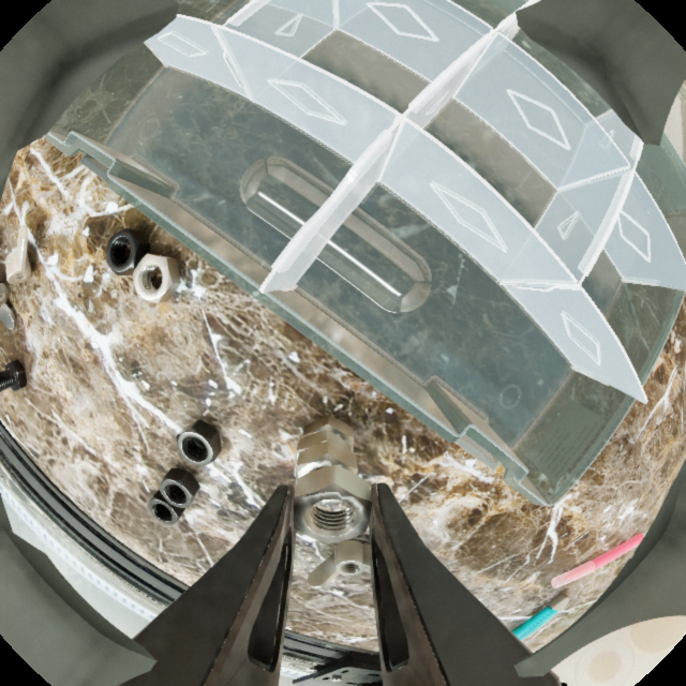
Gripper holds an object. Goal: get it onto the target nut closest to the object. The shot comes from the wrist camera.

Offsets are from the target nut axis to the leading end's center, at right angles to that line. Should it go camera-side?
No.
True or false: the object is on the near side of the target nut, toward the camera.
True
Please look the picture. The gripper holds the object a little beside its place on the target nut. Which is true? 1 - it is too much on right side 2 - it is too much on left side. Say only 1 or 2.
1
